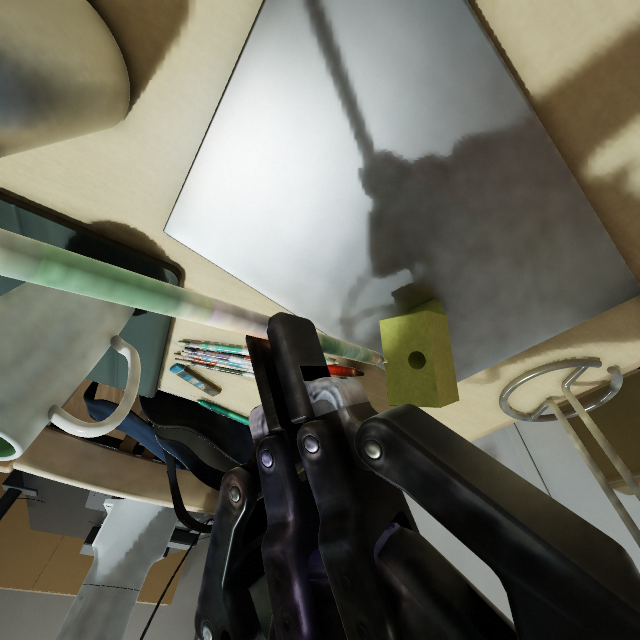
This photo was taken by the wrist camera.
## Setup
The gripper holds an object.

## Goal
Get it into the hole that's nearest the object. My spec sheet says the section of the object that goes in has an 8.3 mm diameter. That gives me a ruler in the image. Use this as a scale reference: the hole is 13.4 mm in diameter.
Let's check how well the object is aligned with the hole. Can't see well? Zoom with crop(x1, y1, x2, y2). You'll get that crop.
crop(340, 310, 440, 410)
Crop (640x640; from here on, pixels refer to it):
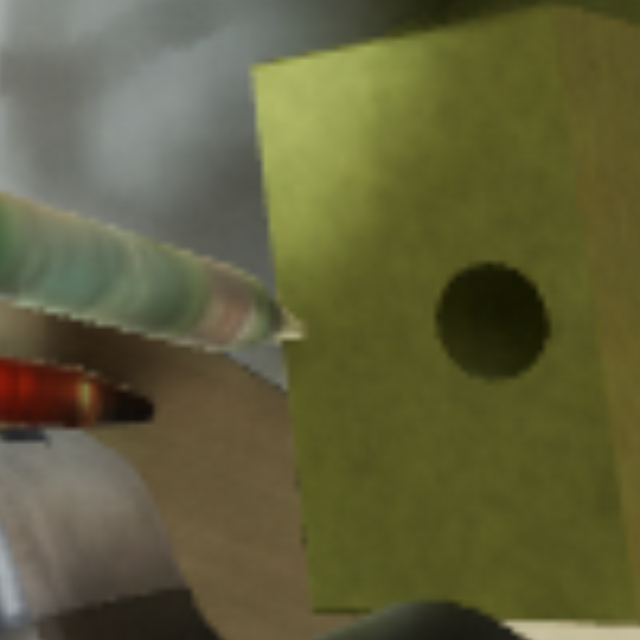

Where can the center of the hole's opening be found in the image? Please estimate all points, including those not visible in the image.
(491, 321)

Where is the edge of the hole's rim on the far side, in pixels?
(435, 324)

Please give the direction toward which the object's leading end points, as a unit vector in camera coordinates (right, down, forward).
[0.60, 0.23, 0.77]

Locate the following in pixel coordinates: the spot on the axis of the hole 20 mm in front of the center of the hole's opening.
(410, 325)

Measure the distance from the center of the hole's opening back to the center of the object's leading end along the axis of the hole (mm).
34 mm

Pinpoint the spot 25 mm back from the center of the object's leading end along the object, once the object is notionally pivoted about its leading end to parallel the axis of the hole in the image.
(162, 336)

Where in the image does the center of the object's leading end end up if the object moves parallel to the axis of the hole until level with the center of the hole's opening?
(448, 322)

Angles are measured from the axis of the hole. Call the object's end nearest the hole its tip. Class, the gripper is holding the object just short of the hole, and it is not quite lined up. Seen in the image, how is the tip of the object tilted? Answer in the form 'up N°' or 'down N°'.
down 7.9°

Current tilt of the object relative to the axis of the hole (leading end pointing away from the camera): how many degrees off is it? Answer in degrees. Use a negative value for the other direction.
6.9

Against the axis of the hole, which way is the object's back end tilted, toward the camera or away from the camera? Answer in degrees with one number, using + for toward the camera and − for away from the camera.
6.9

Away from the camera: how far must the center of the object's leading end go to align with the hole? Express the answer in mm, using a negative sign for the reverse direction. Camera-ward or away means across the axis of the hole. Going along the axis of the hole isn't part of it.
-5
